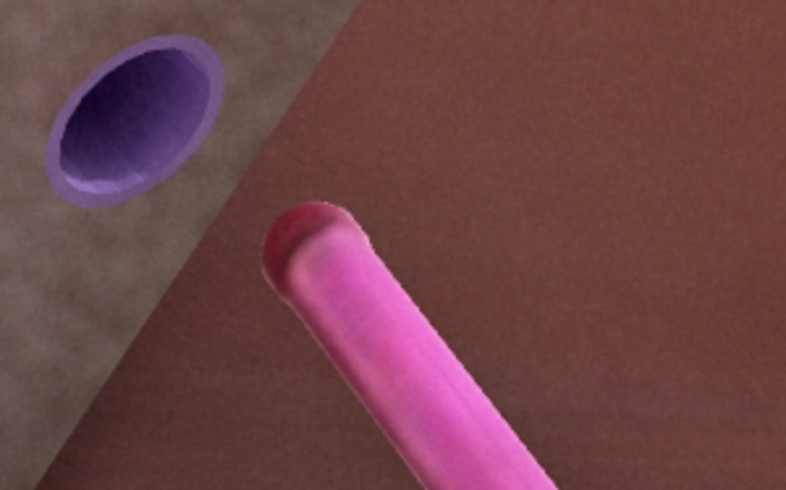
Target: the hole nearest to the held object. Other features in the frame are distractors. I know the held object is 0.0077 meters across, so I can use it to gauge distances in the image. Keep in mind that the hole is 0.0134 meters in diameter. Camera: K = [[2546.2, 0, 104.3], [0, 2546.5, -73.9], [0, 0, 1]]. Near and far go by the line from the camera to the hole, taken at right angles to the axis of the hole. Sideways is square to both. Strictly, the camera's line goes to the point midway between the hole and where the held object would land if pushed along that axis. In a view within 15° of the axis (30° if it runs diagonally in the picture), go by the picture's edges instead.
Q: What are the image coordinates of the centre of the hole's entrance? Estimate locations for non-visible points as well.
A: (135, 122)
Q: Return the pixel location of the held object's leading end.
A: (296, 230)
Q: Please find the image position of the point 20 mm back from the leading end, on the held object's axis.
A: (446, 430)
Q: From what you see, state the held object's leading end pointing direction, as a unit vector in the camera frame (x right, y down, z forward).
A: [-0.47, -0.62, 0.63]
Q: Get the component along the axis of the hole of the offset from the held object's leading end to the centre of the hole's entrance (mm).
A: 12.8 mm
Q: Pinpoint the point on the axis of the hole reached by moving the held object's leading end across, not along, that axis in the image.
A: (231, 226)
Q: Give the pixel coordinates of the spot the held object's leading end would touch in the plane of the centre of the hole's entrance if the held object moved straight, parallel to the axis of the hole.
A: (199, 128)
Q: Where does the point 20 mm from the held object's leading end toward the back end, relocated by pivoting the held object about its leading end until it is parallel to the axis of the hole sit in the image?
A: (464, 409)
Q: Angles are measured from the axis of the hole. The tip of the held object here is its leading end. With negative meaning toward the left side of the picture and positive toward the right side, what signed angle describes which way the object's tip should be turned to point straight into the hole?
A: -5°
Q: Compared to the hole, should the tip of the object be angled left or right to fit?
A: Left.
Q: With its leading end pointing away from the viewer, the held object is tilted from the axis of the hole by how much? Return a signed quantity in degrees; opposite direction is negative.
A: -2
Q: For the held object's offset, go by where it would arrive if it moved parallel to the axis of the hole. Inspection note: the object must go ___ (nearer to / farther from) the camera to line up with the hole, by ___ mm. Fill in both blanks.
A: Nearer to, 6.2 mm
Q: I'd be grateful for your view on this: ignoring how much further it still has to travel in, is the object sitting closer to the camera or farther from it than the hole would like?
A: farther
